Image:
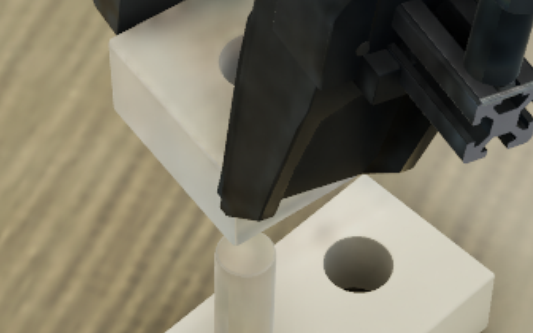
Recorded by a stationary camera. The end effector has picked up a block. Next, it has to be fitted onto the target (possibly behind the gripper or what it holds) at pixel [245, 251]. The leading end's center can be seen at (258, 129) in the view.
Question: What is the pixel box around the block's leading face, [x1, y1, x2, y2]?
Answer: [111, 17, 407, 250]
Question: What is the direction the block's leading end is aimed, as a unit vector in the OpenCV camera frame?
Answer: [0.03, 0.64, 0.77]
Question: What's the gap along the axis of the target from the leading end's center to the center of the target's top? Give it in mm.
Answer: 32.3 mm
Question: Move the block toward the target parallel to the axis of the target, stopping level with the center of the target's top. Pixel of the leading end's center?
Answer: (254, 267)
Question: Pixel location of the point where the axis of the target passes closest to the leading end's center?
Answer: (249, 113)
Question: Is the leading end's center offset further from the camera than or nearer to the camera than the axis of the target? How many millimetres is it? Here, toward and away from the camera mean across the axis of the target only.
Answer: Nearer, 2.8 mm
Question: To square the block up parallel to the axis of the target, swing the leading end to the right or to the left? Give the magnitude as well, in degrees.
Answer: Left, 2°
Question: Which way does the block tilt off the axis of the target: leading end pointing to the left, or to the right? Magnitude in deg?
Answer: Right, 2°
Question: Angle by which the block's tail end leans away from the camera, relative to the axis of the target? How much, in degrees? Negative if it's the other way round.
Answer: 0
